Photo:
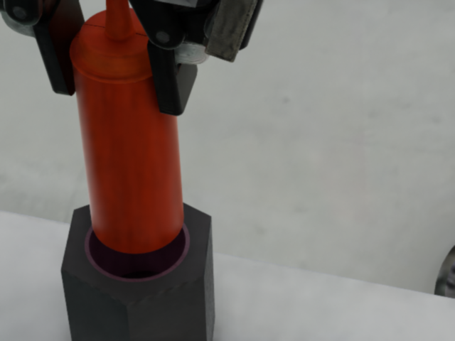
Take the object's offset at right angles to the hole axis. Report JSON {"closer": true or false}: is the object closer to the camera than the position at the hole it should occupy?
{"closer": false}
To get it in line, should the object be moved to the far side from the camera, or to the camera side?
To the camera side, 4.0 mm.
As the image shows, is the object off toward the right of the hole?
Yes
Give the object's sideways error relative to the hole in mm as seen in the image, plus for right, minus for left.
+1.0 mm
